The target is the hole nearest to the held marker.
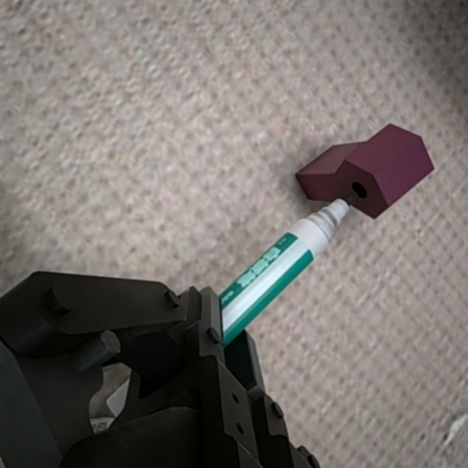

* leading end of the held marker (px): [355, 192]
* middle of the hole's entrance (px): [359, 190]
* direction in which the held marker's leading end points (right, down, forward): [0.72, -0.64, 0.27]
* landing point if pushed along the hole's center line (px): [359, 189]
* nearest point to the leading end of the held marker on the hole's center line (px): [355, 193]
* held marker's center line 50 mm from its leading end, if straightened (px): [268, 263]

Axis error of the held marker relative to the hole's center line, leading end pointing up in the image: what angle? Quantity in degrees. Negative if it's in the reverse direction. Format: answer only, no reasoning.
4

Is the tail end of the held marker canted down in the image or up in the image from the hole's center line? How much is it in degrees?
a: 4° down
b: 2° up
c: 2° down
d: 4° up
a

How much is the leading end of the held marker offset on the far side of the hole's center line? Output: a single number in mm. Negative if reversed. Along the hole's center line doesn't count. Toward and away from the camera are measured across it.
-0.5
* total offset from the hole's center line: 0.6 mm
